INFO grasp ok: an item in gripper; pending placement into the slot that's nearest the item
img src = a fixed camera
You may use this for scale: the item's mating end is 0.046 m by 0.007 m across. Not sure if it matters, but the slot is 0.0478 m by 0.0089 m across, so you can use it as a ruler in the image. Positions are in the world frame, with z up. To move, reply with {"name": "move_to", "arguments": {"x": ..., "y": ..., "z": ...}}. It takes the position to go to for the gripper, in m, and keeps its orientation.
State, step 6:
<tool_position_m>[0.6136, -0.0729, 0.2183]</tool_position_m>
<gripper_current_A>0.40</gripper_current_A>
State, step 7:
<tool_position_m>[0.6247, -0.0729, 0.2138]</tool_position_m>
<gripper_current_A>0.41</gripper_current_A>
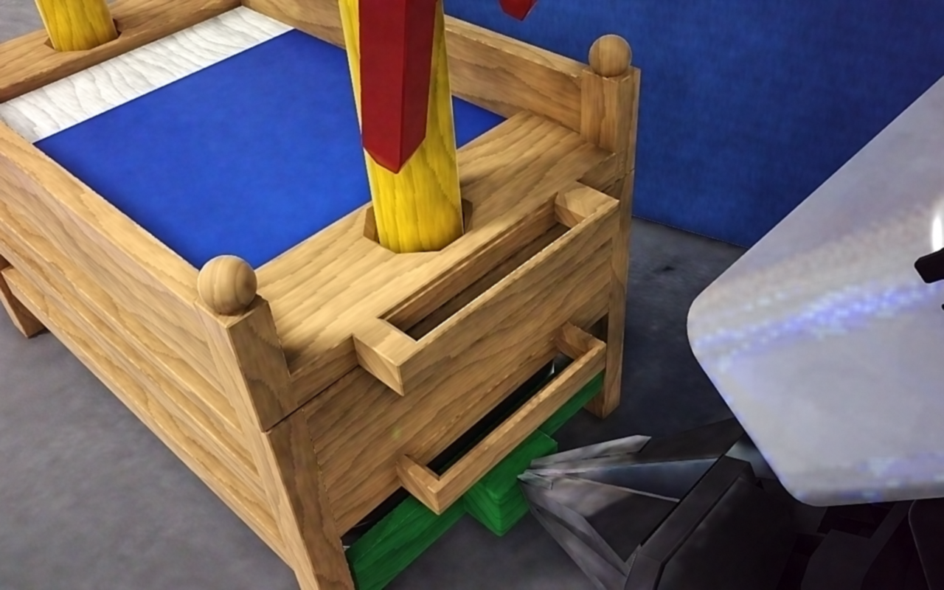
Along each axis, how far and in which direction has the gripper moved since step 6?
[0.0111, 0.0000, -0.0045]

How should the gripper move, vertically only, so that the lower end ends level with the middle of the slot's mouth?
{"name": "move_to", "arguments": {"x": 0.6247, "y": -0.0729, "z": 0.1753}}

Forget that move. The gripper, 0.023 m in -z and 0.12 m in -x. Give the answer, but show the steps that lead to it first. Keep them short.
Now at [0.6247, -0.0729, 0.2138]
Move by [-0.1200, 0.0000, -0.0230]
x: 0.6247 - 0.1200 = 0.5047
y: -0.0729 + 0.0000 = -0.0729
z: 0.2138 - 0.0230 = 0.1908
Answer: {"name": "move_to", "arguments": {"x": 0.5047, "y": -0.0729, "z": 0.1908}}
